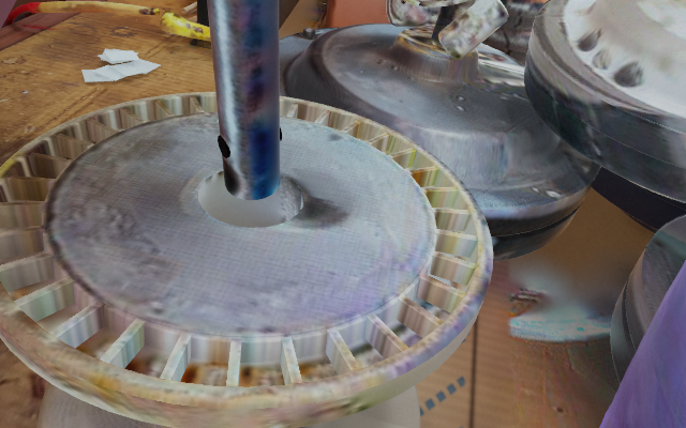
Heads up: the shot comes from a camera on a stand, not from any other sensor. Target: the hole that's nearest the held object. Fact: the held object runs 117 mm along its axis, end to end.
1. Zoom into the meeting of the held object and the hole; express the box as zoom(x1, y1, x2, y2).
zoom(90, 0, 400, 310)
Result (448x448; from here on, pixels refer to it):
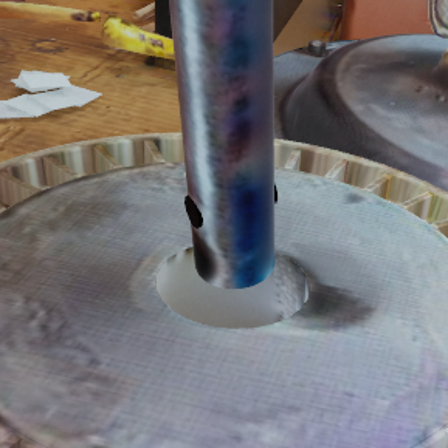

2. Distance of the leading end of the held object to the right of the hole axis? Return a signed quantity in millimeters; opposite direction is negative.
0.0

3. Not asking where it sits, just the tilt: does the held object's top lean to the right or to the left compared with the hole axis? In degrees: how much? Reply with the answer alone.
Left, 5°

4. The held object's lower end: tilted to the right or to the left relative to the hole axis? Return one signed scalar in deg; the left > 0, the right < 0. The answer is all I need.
-5

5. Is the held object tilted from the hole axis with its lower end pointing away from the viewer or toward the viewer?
Away

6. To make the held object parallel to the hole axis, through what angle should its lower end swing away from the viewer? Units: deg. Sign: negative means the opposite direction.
-8
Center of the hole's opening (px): [233, 282]
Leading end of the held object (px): [235, 263]
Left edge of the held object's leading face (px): [194, 263]
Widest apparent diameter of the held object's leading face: 80 px
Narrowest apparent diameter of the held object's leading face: 52 px
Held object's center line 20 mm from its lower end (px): [230, 169]
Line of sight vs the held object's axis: 49°
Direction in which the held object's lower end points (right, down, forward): [-0.07, 0.71, 0.70]
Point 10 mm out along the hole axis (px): [236, 234]
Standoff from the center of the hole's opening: 4.3 mm
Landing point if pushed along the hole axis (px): [234, 283]
